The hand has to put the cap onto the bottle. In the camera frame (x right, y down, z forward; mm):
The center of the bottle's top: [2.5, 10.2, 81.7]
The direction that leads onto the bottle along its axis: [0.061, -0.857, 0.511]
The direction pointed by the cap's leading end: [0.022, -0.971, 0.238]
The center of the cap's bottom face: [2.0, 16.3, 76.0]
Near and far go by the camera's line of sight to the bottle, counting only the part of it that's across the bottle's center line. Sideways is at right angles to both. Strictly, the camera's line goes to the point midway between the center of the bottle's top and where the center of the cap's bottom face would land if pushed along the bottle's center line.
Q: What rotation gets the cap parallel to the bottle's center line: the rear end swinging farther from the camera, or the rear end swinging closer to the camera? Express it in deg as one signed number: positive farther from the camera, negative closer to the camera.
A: -17

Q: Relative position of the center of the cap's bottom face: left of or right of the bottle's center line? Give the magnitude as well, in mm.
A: 0 mm

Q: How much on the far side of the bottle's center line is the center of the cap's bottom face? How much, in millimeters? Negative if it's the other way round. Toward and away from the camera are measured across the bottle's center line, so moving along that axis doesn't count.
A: -2

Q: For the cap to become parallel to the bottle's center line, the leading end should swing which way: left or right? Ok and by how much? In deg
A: 2° right
